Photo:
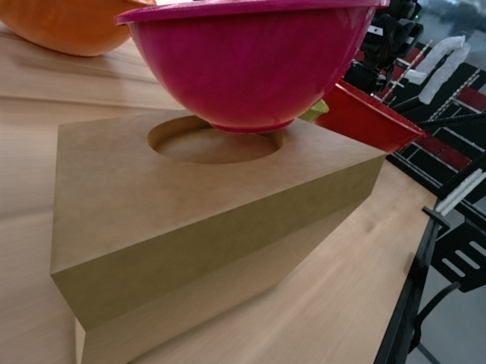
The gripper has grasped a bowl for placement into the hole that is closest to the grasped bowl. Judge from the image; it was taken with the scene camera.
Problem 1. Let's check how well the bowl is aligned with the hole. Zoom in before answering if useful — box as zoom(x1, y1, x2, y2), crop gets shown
zoom(90, 0, 390, 300)
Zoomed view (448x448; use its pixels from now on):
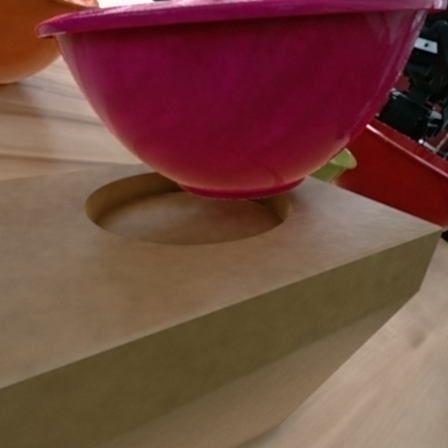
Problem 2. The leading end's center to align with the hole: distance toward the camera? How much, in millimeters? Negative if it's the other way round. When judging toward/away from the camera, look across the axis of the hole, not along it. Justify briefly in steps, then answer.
Leading end at (241,175), hole at (190,198)
Gap along the axis ≈ 4.0 mm
Pushed straight in, it lands at (240,185)
Its miss has a component of 14.7 px away from the camera
Scale that way ≈ 0.89 px/mm
Offset = 14.7 / 0.89 = 16.5 mm
Answer: 16.5
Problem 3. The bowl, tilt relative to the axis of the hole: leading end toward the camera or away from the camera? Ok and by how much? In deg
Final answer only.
Away, 2 degrees
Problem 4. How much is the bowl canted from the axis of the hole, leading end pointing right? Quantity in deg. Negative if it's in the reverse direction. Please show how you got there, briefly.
Leading end at (241,175)
50 mm back along its center line: (235,19)
If it were straight, that would be at (249,19)
The difference has a component of 14.2 px left
At about 3.15 px/mm, that's 14.2 / 3.15 = 4.5 mm
Its rear end leans asin(4.5 / 50) = 5° that way, so its leading end points right
Answer: 5
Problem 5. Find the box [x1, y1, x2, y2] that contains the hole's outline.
[84, 170, 291, 244]
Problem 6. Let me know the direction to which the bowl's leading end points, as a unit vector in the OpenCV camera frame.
[0.05, 0.83, 0.55]
